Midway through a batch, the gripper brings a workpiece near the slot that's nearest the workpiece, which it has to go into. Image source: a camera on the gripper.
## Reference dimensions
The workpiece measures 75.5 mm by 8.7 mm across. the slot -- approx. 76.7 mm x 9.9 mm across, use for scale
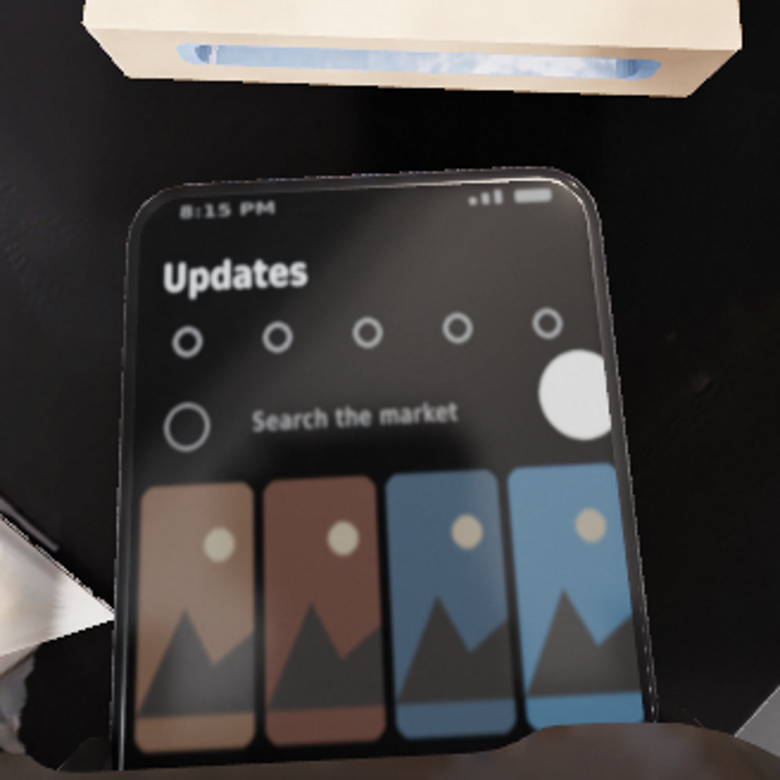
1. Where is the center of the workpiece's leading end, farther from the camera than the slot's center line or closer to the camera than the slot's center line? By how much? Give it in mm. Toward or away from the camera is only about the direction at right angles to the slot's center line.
2 mm closer
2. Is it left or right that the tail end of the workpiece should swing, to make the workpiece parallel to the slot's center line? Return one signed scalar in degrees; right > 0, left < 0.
-4.9
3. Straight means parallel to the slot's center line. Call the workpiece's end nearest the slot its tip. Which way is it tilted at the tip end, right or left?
left
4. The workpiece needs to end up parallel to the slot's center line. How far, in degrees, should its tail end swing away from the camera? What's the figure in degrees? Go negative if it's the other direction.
-1.2
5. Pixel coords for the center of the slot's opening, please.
(417, 62)
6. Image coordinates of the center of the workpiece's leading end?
(361, 177)
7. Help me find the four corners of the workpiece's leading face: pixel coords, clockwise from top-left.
(153, 182), (568, 161), (559, 171), (165, 191)
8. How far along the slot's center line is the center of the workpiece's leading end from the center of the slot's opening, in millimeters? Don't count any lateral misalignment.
21 mm
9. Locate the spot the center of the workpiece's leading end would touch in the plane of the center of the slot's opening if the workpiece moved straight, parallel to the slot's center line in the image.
(367, 57)
